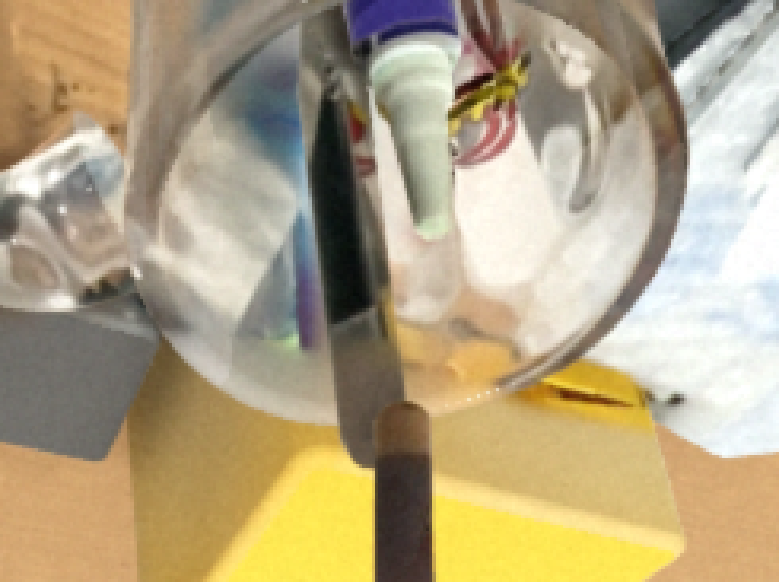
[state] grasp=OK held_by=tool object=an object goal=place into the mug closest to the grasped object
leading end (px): (403, 413)
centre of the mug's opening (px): (410, 254)
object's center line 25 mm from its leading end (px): (403, 570)
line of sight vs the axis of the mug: 44°
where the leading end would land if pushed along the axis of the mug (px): (389, 338)

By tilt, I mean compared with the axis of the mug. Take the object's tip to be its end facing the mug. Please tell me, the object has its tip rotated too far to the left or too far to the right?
Too far to the right.

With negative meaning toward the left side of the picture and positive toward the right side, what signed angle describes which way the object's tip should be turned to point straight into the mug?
-8°

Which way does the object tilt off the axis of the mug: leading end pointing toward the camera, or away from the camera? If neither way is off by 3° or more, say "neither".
neither

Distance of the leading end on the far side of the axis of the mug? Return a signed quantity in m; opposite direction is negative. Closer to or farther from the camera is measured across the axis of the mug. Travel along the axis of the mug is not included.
0.0139

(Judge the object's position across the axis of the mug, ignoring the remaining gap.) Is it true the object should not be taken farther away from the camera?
Yes
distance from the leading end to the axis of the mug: 0.0147 m
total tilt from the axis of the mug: 8°
